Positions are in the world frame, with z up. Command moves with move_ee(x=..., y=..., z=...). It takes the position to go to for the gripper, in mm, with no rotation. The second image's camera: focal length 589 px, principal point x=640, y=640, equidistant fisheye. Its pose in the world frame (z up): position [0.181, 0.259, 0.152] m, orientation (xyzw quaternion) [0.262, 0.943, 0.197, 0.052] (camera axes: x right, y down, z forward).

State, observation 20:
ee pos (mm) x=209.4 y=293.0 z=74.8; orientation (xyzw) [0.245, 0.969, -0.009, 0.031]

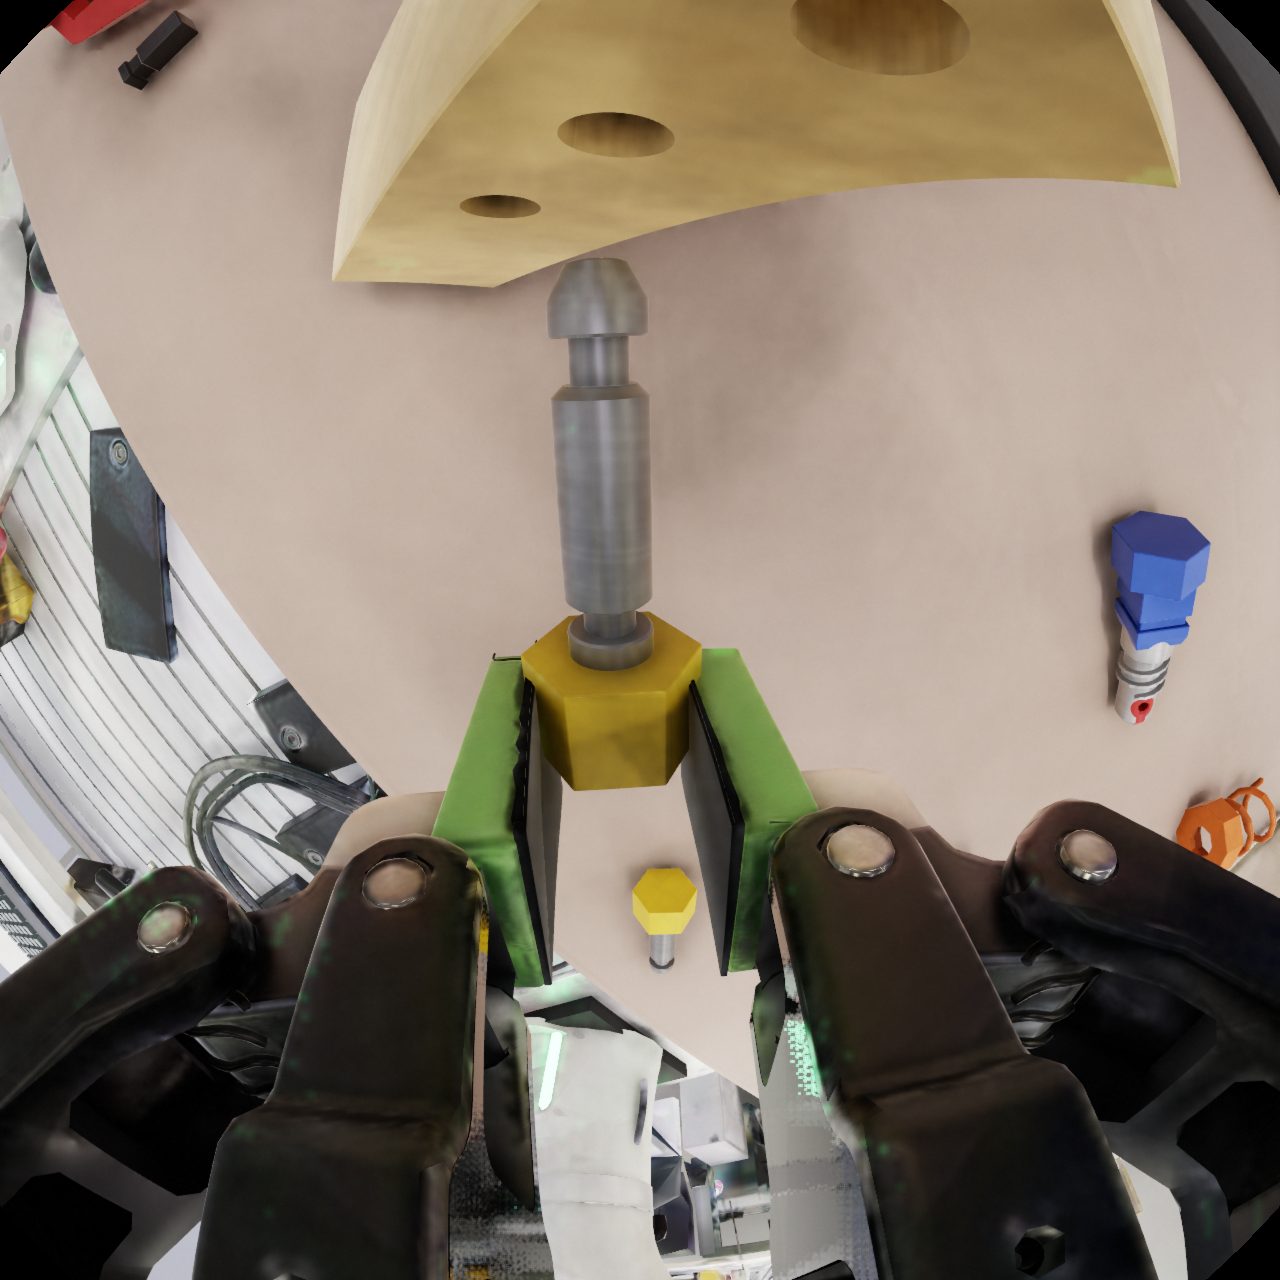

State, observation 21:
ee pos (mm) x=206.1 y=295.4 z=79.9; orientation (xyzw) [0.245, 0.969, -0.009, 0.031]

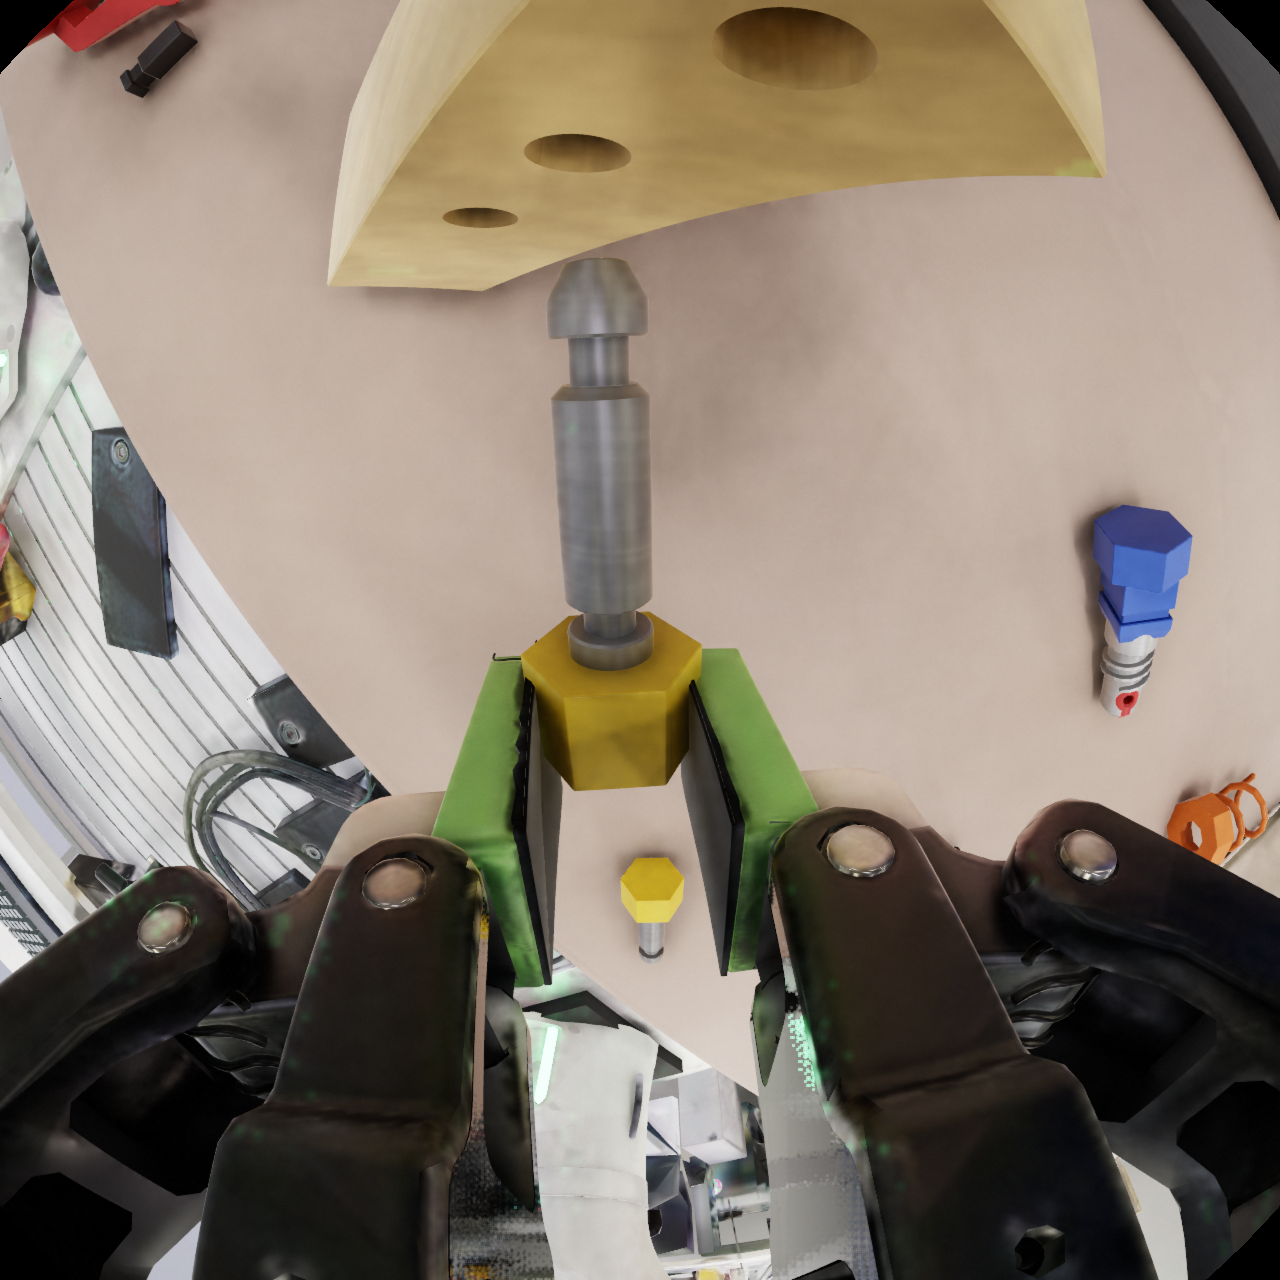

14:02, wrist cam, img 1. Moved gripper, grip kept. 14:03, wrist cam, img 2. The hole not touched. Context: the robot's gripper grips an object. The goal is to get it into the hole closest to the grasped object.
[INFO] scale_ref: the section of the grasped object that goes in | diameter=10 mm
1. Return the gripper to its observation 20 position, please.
move_ee(x=209.4, y=293.0, z=74.8)
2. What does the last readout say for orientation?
[0.245, 0.969, -0.009, 0.031]
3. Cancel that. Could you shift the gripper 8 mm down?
move_ee(x=206.1, y=295.4, z=71.9)
